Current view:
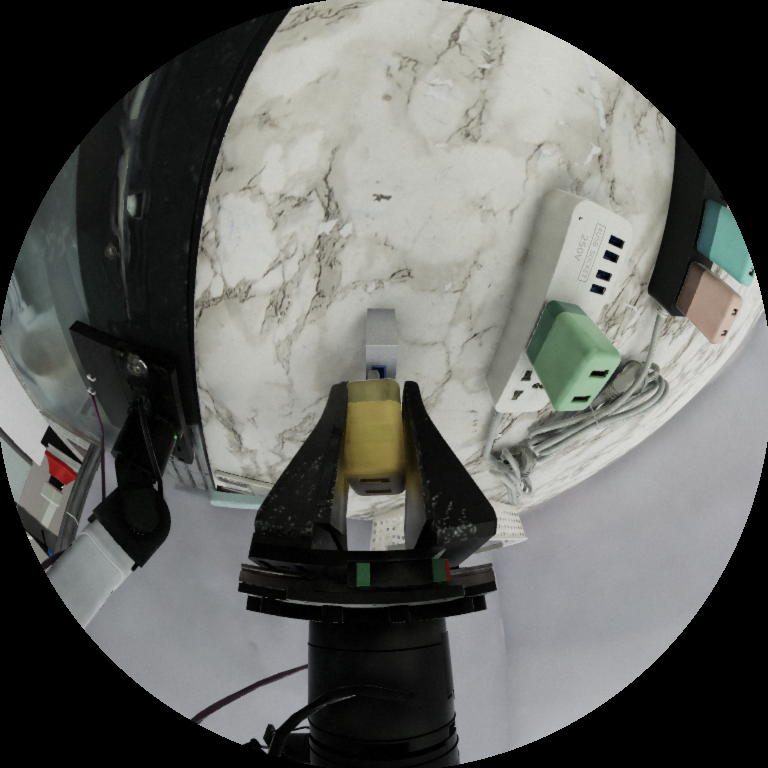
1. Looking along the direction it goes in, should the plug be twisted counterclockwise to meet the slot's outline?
No.

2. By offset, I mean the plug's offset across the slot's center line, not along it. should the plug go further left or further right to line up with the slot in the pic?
further right

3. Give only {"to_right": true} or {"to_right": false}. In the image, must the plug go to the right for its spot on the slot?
{"to_right": true}

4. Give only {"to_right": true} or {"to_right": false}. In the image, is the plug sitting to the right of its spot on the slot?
{"to_right": false}

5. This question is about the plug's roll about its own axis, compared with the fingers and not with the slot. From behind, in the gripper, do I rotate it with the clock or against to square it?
with

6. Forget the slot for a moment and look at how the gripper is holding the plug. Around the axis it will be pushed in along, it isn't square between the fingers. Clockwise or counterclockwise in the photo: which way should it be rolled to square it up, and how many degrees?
clockwise, 6 degrees

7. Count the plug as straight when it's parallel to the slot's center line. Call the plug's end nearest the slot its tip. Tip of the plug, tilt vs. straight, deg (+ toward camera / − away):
5°
